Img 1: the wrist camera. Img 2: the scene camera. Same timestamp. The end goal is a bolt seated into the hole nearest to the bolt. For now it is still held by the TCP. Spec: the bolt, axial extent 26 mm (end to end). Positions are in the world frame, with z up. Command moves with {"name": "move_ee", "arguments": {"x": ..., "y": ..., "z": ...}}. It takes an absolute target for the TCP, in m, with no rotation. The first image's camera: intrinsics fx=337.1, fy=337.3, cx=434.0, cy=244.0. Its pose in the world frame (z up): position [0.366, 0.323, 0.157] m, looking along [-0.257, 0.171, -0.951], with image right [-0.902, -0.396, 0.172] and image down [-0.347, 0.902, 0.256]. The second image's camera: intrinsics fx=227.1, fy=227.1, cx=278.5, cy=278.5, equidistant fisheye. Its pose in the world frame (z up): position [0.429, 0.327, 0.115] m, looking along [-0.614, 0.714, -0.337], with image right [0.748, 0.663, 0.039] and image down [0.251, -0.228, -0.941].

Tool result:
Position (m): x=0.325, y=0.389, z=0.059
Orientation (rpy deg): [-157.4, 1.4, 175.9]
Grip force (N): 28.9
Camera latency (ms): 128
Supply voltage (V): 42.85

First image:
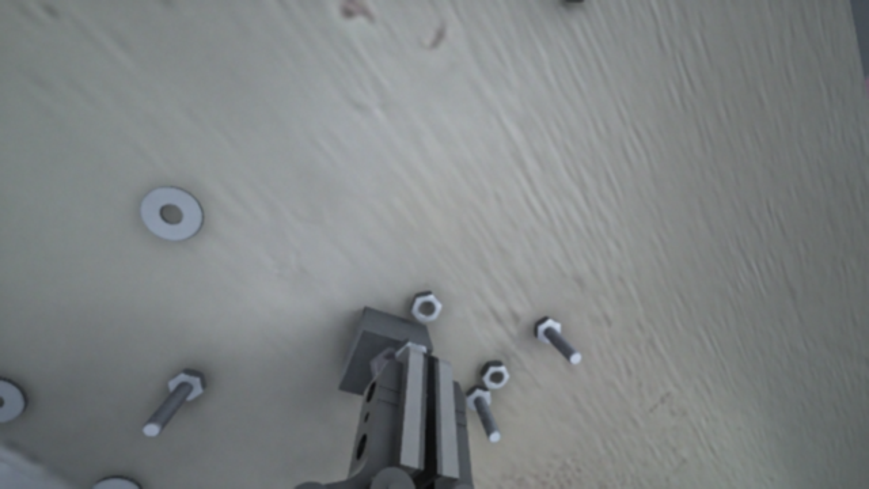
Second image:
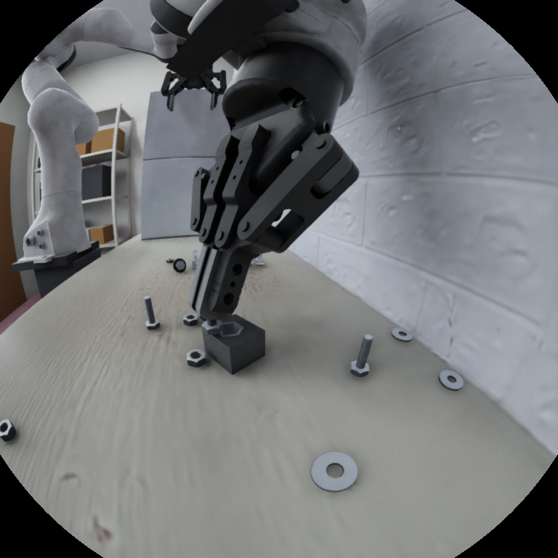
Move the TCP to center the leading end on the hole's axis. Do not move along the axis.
{"name": "move_ee", "arguments": {"x": 0.328, "y": 0.399, "z": 0.059}}

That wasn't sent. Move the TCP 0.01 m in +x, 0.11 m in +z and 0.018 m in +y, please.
{"name": "move_ee", "arguments": {"x": 0.335, "y": 0.407, "z": 0.169}}
